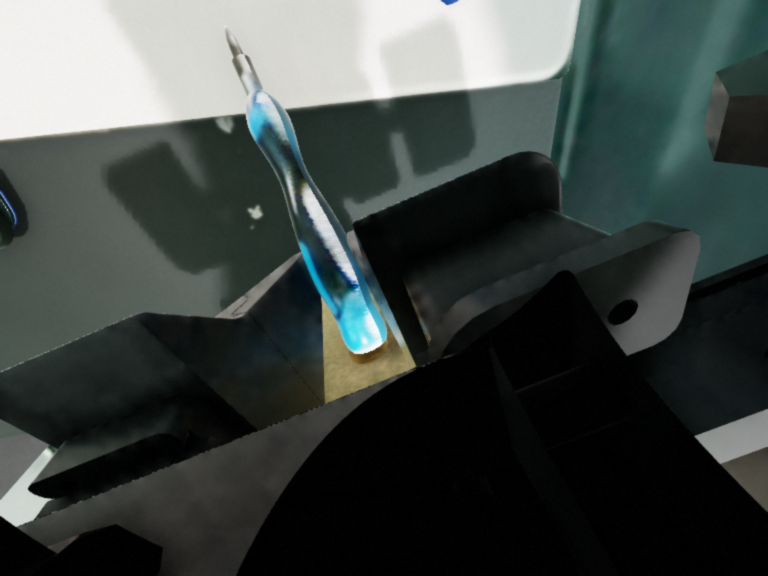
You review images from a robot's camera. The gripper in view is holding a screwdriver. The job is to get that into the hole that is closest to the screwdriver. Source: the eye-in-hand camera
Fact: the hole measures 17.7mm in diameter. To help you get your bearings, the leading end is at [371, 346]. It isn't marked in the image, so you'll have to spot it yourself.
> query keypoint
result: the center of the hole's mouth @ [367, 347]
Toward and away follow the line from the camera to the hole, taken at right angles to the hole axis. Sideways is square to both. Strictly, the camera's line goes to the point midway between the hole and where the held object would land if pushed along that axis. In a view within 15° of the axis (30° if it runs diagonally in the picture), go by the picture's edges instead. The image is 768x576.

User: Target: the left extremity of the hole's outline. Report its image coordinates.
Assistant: [349, 358]

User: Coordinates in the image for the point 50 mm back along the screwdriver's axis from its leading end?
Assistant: [316, 225]

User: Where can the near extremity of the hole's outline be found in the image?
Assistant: [374, 360]

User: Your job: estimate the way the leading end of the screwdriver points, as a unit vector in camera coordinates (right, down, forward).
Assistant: [0.39, 0.91, 0.14]

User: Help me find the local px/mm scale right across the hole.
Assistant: 2.4

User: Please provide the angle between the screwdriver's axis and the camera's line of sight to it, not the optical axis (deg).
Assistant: 73°

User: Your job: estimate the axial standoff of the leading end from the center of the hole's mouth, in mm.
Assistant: 6.5 mm

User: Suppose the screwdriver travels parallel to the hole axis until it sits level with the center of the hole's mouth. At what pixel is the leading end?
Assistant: [377, 358]

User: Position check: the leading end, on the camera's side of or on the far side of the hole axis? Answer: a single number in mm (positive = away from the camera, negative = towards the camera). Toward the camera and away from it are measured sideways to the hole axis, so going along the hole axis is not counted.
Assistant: -8.7

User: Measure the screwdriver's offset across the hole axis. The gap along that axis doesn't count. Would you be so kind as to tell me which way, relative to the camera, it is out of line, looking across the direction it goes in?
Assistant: Toward the camera

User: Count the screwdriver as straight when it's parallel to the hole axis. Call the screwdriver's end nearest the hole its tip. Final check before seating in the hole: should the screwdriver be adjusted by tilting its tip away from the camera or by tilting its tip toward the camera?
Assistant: It should be adjusted by tilting its tip 22° away from the camera.

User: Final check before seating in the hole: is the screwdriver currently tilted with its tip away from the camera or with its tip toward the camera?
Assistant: It is tilted with its tip 22° toward the camera.
